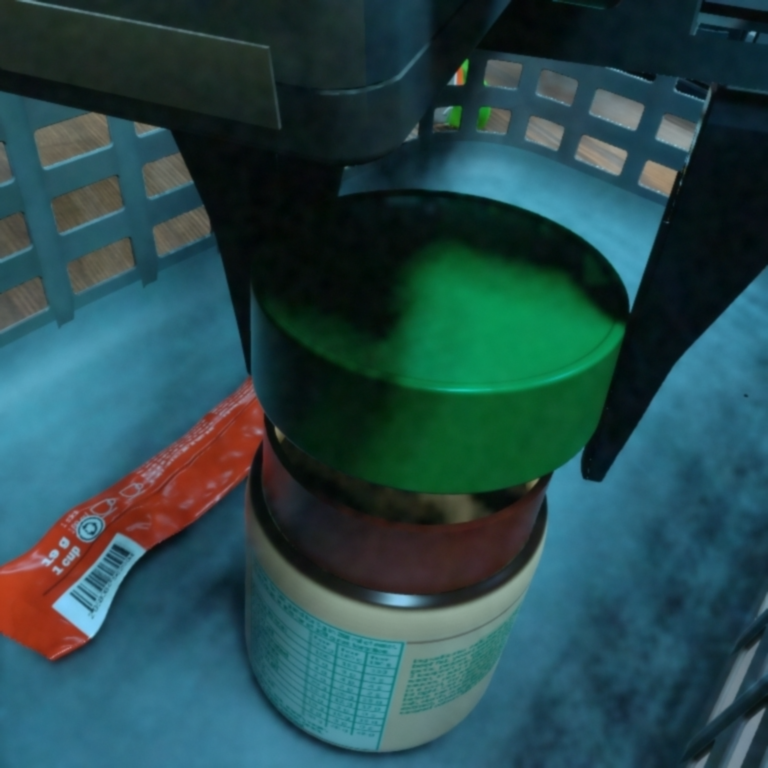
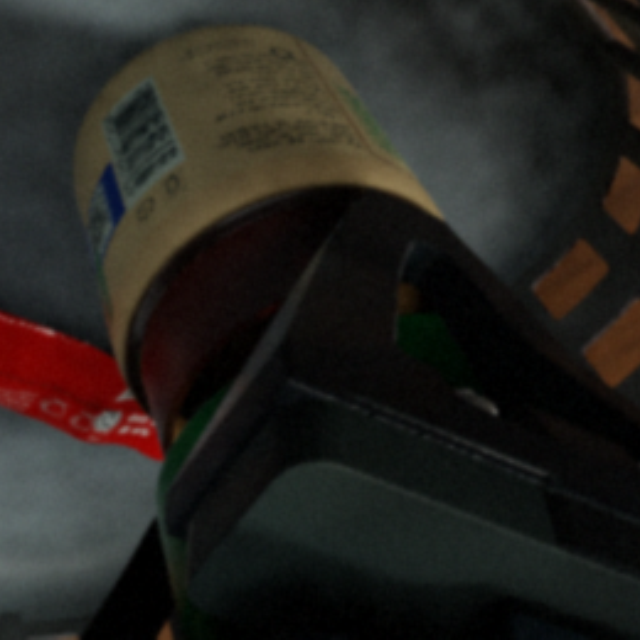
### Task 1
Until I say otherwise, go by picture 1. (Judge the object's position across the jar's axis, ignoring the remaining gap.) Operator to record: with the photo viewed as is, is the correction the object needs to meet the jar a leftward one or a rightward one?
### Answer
Leftward

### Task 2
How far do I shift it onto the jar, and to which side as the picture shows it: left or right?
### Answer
1.0 mm to the left

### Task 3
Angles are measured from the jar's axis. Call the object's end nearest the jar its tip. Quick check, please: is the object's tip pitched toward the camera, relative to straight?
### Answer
Yes

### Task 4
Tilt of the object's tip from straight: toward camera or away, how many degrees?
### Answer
Toward, 2°

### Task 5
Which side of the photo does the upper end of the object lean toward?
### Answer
The left.

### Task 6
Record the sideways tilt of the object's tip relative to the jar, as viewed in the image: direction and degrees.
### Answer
Right, 2°

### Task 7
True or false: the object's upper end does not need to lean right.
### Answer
false
